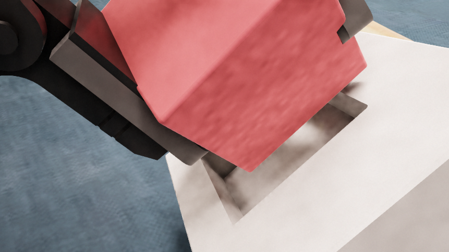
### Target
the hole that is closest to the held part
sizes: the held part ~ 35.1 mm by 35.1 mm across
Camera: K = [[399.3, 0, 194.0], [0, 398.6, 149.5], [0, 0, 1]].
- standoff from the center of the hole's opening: 0.0104 m
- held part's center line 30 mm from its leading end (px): [198, 11]
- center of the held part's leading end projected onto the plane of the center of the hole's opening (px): [287, 106]
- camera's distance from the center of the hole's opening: 10.3 cm
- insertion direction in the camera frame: [0.67, 0.63, 0.39]
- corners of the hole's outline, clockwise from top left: [199, 157], [294, 69], [369, 105], [232, 225]
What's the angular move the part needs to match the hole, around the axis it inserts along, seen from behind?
3.8 degrees counterclockwise
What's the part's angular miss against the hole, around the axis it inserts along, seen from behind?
3.8 degrees clockwise
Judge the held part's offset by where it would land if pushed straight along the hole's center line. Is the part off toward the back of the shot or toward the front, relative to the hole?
Toward the back
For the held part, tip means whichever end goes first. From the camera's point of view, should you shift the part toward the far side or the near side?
The near side
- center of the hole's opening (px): [268, 136]
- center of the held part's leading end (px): [263, 78]
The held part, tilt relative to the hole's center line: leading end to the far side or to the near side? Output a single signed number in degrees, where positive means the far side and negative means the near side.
31.0
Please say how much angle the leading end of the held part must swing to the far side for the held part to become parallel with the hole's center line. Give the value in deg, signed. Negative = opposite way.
-31.0
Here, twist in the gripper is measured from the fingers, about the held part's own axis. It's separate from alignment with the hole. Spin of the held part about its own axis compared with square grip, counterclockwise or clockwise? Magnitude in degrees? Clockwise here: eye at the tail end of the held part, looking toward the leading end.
counterclockwise, 5.8 degrees
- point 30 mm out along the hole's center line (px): [188, 49]
